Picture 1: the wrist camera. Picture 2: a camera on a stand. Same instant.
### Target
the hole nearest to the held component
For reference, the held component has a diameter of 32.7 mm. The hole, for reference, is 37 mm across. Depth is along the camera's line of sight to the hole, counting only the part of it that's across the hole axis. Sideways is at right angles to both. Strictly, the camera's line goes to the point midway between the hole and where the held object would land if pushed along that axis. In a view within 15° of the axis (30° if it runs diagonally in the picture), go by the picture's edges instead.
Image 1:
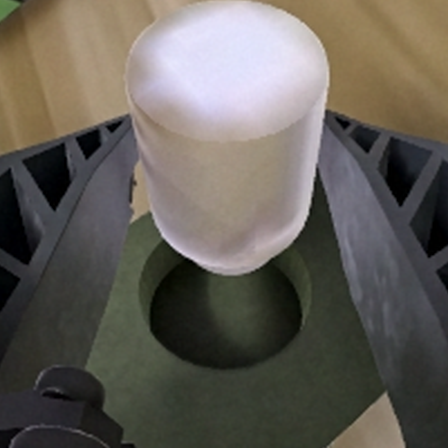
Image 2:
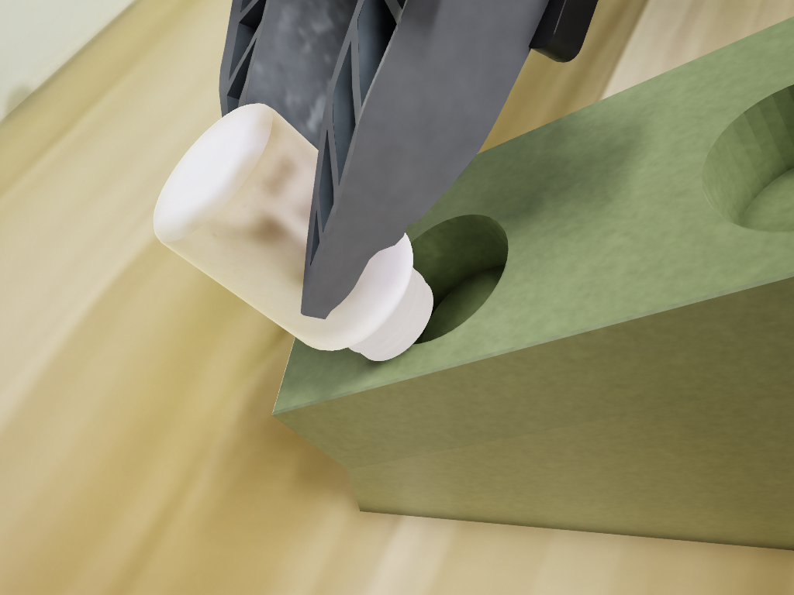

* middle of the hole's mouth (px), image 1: (224, 289)
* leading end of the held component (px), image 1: (231, 232)
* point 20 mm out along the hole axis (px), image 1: (223, 254)
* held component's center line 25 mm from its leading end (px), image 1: (229, 171)
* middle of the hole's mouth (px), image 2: (437, 276)
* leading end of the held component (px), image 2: (394, 318)
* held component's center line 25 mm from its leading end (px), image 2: (320, 258)
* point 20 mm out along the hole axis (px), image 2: (386, 222)
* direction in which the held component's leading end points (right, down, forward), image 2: [0.62, 0.52, 0.59]
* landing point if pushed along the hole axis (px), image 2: (396, 320)
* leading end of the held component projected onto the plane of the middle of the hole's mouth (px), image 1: (231, 234)

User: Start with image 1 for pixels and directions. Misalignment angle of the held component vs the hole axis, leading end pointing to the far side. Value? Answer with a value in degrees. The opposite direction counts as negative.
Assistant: -3.8

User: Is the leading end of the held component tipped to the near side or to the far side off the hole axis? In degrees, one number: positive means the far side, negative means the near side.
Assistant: -3.8

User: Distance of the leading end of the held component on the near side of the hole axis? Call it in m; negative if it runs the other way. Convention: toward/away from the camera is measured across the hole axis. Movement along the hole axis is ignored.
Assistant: -0.0137

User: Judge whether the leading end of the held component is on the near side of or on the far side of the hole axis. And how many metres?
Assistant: far side, 0.0137 m
